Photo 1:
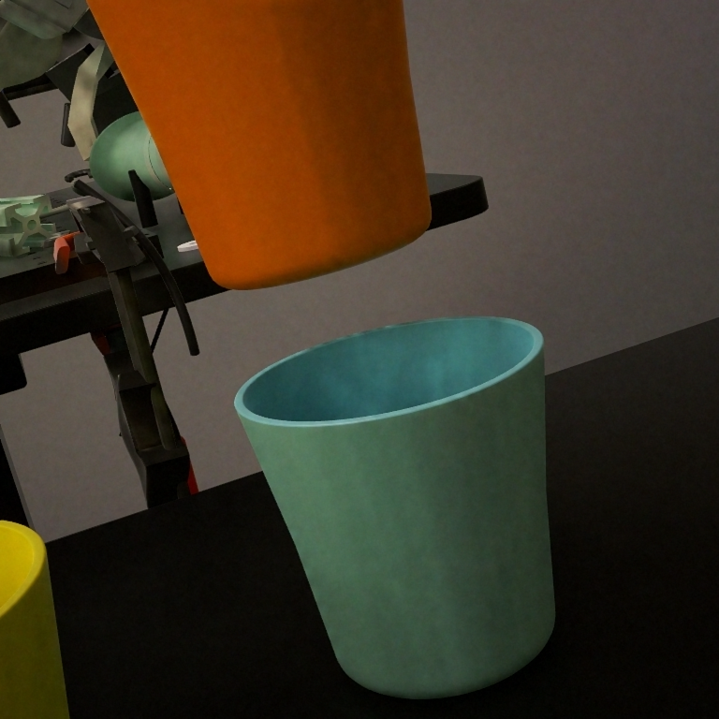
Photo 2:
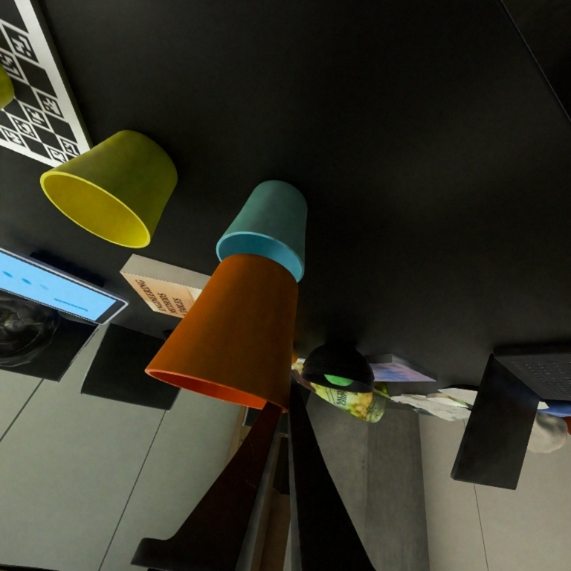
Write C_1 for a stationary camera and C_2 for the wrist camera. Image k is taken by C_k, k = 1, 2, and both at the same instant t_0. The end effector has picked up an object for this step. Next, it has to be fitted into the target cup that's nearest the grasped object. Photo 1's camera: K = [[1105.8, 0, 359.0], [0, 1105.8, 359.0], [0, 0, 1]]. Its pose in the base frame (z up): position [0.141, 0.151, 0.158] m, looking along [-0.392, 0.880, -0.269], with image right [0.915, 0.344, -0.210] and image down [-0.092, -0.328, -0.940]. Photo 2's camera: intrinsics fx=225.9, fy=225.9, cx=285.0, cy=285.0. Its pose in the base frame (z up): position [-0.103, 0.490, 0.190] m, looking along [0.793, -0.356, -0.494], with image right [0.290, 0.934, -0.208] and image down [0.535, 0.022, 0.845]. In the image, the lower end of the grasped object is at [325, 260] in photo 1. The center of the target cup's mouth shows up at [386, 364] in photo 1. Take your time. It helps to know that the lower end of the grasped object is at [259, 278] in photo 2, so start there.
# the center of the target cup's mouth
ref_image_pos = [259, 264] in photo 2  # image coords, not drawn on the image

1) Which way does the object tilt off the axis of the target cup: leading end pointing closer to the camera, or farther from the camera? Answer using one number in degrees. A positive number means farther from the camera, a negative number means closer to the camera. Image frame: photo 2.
+3

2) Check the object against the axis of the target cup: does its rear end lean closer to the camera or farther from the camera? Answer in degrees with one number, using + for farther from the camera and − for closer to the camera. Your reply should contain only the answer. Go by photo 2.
-3

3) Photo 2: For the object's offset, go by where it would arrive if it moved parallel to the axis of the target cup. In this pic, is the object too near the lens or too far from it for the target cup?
Too near

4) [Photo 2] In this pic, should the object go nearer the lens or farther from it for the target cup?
Farther

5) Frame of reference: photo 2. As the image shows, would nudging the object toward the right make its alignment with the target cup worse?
Yes

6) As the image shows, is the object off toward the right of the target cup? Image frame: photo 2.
Yes

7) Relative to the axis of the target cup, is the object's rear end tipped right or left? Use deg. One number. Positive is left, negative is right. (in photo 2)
+1

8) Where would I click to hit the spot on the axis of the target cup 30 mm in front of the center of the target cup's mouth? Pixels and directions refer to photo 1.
[361, 249]

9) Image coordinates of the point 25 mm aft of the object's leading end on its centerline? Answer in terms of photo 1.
[299, 167]

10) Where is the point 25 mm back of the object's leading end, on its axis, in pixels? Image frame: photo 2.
[249, 307]

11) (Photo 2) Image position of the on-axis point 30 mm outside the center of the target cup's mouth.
[250, 293]

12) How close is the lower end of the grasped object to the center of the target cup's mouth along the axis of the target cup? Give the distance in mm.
25.8 mm

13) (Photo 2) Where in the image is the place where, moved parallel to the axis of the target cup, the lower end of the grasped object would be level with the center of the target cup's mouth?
[268, 251]

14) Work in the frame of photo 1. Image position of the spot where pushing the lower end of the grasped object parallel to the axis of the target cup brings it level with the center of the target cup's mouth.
[346, 352]

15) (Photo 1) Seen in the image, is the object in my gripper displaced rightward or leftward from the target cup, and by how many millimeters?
Leftward, 9.6 mm

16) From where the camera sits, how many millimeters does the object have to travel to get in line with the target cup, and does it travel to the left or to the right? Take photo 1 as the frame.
9.6 mm, to the right
